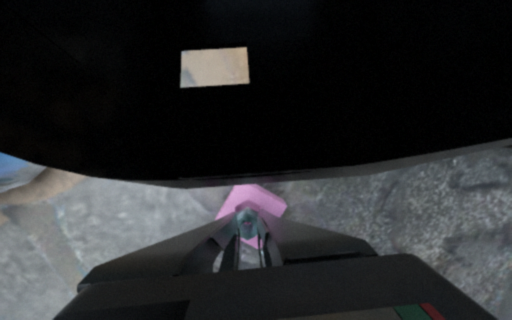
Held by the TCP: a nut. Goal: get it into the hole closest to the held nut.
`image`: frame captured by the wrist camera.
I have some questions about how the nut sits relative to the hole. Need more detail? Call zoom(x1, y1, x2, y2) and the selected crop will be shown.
zoom(200, 160, 300, 260)
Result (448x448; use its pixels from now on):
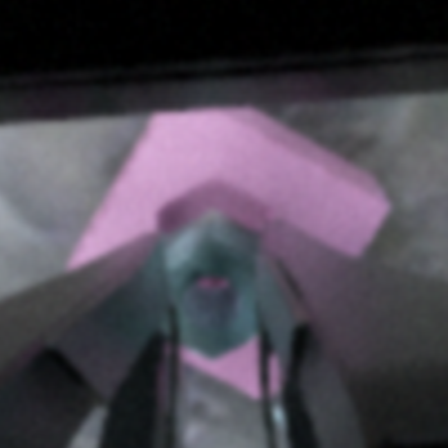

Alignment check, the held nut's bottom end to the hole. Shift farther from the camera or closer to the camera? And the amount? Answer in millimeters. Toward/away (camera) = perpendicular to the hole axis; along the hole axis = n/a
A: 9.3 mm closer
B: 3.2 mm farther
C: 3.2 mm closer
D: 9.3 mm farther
B

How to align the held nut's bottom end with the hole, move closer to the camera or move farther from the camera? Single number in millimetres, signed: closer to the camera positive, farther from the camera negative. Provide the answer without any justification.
-3.2

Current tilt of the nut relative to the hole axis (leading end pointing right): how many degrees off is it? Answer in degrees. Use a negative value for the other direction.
1

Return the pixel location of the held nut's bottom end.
[213, 263]

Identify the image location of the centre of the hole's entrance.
[214, 242]

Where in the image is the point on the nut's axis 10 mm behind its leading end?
[212, 300]

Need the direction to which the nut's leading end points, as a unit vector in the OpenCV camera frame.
[-0.03, -0.16, 0.99]

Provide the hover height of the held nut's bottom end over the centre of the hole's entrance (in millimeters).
14.6

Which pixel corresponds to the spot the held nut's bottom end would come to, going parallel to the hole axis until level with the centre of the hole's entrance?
[214, 224]

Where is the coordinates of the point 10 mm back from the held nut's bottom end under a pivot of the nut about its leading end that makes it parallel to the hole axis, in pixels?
[213, 296]
